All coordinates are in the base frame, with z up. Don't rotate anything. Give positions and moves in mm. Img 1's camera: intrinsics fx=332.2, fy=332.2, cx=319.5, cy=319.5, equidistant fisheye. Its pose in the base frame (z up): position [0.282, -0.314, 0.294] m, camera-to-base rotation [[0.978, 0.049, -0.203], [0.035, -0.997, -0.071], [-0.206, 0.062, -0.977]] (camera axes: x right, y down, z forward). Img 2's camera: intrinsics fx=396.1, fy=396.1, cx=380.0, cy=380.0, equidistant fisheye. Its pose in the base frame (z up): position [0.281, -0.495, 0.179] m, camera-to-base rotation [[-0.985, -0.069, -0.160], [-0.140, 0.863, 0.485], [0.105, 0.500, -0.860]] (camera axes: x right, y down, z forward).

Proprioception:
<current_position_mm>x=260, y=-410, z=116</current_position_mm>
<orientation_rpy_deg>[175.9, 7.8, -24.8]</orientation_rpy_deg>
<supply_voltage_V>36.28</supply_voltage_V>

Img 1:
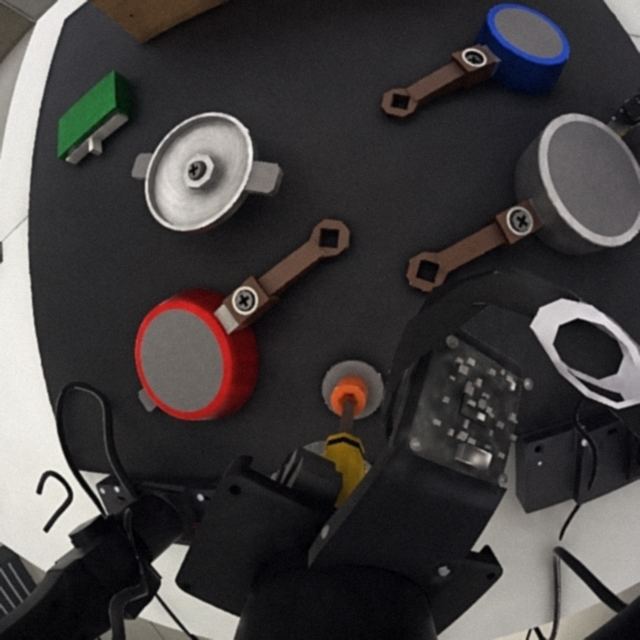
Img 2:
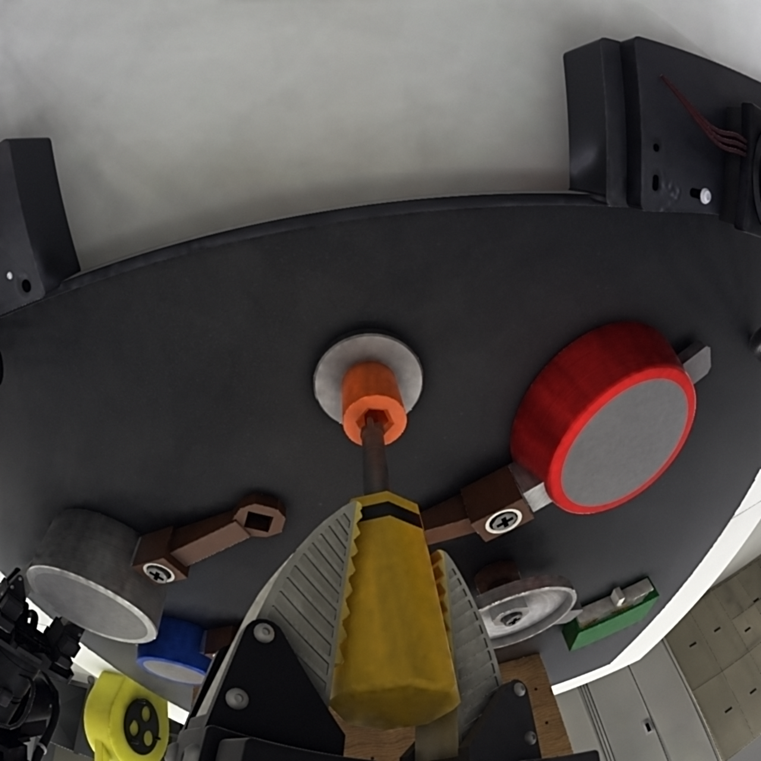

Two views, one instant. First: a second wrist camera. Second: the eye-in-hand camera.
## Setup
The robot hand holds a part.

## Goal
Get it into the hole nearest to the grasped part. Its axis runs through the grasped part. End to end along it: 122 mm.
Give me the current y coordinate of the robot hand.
-410 mm
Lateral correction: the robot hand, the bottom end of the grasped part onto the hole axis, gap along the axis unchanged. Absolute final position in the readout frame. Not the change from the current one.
x=258, y=-410, z=116
